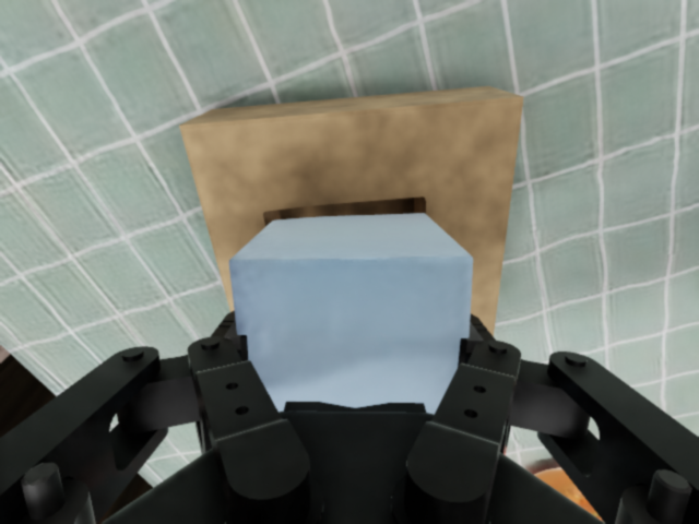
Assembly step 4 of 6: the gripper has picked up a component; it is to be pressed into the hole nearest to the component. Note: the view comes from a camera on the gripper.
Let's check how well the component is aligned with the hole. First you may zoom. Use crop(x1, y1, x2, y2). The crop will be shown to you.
crop(140, 110, 520, 490)
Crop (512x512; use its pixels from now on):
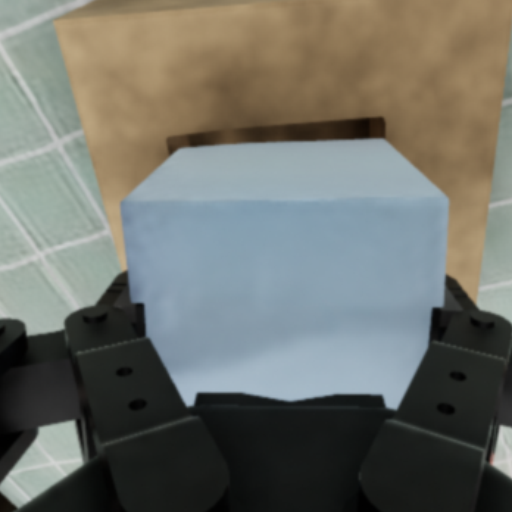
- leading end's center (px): x=284, y=243
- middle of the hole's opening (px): x=283, y=223
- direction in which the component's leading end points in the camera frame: [0.00, -0.27, 0.96]
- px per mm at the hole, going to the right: 2.7
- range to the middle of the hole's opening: 19.8 cm
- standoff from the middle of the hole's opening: 1.3 cm
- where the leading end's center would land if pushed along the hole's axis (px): x=283, y=223

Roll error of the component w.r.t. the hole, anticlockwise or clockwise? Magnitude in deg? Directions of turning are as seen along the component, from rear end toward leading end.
clockwise, 3°

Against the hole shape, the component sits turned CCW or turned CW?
CW

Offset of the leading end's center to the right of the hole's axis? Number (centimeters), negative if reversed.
0.0

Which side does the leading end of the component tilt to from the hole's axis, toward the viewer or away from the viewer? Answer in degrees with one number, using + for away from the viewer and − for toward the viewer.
14
